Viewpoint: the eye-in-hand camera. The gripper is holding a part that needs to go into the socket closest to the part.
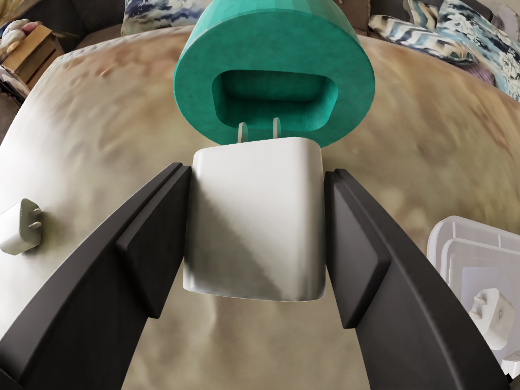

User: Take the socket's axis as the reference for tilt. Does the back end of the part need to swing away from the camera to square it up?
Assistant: No
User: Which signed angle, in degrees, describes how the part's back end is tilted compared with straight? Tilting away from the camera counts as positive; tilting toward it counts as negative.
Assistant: +6°
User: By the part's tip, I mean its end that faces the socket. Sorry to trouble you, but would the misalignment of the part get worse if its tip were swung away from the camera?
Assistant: No
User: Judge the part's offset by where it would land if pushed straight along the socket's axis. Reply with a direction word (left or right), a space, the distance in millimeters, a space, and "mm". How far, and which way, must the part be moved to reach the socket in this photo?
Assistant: right 5 mm
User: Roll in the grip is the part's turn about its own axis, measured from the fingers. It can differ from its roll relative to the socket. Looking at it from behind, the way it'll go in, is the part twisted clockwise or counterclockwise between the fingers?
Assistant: counterclockwise
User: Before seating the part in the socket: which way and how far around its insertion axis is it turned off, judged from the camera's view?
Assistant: counterclockwise 18°
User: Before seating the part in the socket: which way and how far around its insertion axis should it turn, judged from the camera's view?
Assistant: clockwise 18°
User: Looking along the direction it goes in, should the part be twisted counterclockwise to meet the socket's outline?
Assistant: No.
